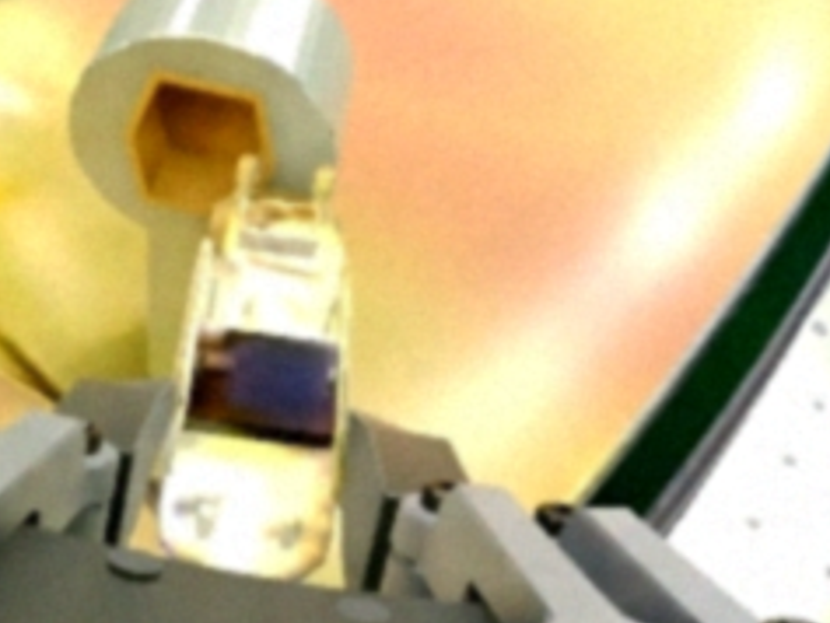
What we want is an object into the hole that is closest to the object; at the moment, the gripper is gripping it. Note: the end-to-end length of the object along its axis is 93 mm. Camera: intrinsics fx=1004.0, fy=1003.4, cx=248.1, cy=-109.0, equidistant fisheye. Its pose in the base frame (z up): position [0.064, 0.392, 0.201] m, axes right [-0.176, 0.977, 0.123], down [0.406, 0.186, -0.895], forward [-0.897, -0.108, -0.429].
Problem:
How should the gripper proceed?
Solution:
Tilt the object's back end 6° to the left, pivoting on its leading end. Shift the object 19.7 mm to the left and 3.8 mm nearer to the camera. Then slide it straight in.

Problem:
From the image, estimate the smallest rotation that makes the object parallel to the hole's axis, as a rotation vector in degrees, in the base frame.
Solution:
[0, -1, -6]

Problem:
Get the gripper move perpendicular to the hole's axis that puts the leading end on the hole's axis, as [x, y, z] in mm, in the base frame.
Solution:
[-0.2, -19.2, 5.9]

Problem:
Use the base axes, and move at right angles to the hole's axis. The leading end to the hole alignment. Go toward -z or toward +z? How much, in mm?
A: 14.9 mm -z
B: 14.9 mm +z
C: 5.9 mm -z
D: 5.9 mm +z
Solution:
D

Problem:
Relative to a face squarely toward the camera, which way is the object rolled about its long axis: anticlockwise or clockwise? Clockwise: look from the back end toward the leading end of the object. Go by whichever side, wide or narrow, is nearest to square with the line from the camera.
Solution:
Clockwise

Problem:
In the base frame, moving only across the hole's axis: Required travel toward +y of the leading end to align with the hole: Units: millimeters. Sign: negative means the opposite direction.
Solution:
-19.2
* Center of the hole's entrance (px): [198, 151]
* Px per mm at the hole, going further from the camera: 3.4
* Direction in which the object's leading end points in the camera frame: [0.09, -0.44, 0.89]
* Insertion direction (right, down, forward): [0.19, -0.40, 0.90]
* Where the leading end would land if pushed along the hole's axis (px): [281, 189]
